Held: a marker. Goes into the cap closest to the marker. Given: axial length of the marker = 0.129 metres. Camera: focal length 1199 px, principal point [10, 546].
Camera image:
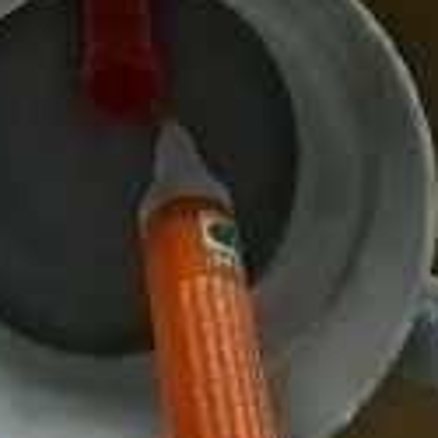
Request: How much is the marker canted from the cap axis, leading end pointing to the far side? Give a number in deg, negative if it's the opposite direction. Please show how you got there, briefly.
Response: If it were straight, the marker would be seen about 46° from end-on
It's seen about 38° from end-on
Its rear end leans 46 - 38 = 8° to the near side, so its leading end points to the far side
=> 8
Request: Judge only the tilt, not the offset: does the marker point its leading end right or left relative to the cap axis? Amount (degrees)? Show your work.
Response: Leading end at [170, 122]
50 mm back along its center line: [201, 310]
If it were straight, that would be at [192, 339]
The difference has a component of 9.9 px right
At about 5.88 px/mm, that's 9.9 / 5.88 = 1.7 mm
Its rear end leans asin(1.7 / 50) = 2° that way, so its leading end points left
=> 2° left
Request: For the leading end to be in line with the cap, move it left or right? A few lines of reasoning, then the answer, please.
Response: Leading end at [170, 122], cap at [122, 89]
Gap along the axis ≈ 8.6 mm
Pushed straight in, it lands at [167, 89]
Its miss has a component of 44.7 px right
Scale that way ≈ 5.18 px/mm
Offset = 44.7 / 5.18 = 8.6 mm
=> left
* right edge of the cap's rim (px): [155, 84]
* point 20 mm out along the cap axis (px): [129, 169]
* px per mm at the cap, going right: 5.2
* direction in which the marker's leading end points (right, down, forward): [-0.03, -0.83, 0.55]
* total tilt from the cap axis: 9°
